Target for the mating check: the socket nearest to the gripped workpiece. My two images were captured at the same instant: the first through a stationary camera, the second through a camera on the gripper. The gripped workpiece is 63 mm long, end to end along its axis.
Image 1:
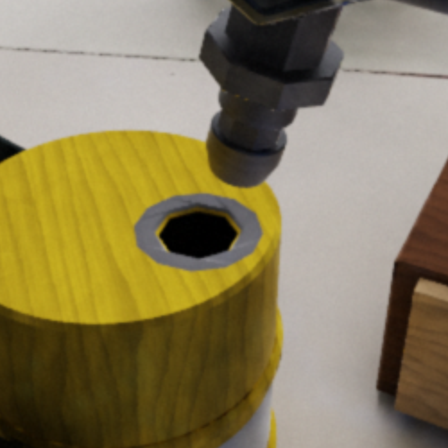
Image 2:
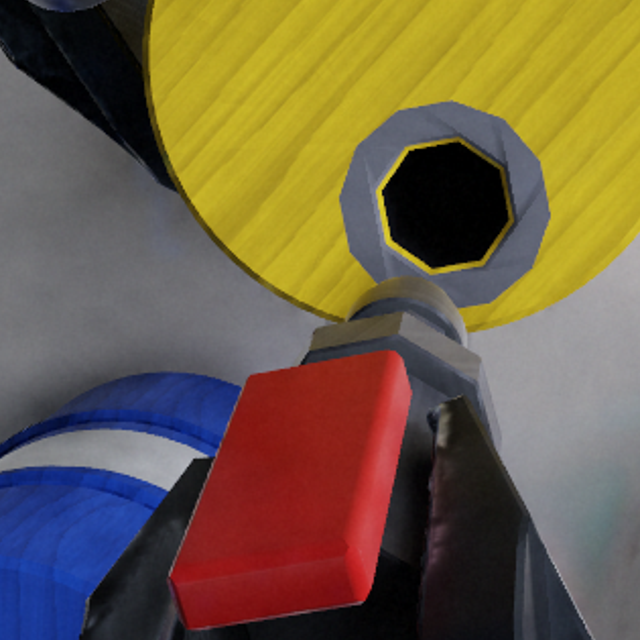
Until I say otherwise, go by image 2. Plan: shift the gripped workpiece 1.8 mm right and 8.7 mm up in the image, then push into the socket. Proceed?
No. Tilt the gripped workpiece's back end 14° up in the image, pivoting on its leading end. Then make that move, and guide it straight in.
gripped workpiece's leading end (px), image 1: (237, 168)
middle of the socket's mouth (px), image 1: (198, 229)
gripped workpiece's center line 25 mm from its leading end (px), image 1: (278, 35)
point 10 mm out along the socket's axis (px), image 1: (197, 182)
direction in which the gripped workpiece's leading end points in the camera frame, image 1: [-0.22, 0.77, 0.60]
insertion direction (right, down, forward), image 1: [-0.01, 0.85, 0.53]
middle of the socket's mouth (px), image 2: (444, 206)
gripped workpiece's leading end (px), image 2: (408, 319)
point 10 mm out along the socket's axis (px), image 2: (434, 221)
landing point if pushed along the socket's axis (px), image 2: (427, 287)
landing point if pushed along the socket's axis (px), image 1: (236, 251)
